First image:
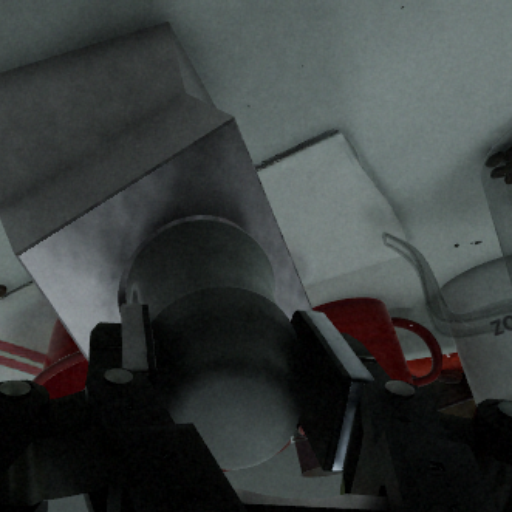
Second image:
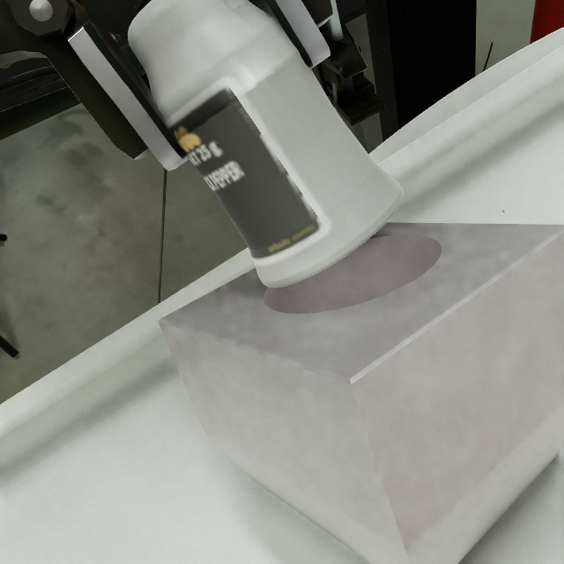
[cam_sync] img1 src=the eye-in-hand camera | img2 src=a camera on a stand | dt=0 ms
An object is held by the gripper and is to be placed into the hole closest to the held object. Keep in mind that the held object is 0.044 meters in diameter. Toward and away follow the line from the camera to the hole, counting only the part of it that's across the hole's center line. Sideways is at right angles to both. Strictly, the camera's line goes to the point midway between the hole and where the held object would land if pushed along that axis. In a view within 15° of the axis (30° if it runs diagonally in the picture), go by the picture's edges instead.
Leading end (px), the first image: (199, 289)
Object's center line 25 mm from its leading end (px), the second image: (278, 158)
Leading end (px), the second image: (332, 237)
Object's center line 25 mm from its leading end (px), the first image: (209, 326)
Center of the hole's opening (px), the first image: (191, 288)
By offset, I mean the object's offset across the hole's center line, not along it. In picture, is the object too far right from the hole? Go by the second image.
No
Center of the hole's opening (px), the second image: (350, 270)
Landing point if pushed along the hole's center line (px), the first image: (188, 277)
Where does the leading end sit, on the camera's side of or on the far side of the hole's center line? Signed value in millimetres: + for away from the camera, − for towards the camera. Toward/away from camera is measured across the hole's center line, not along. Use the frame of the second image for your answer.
3.7
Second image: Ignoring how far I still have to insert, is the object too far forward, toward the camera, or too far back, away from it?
It's too far back.
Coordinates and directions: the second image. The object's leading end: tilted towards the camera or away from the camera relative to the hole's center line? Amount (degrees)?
0°
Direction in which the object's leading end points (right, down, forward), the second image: [0.56, 0.78, 0.27]
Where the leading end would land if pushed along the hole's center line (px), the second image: (342, 268)
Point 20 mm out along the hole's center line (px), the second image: (328, 199)
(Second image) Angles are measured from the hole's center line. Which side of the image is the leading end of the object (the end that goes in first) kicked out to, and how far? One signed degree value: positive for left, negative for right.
-16°
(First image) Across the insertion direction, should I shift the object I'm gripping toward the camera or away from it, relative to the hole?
I should shift it away from the camera.
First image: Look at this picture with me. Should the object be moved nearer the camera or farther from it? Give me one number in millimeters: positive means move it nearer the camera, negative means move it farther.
-3.9 mm
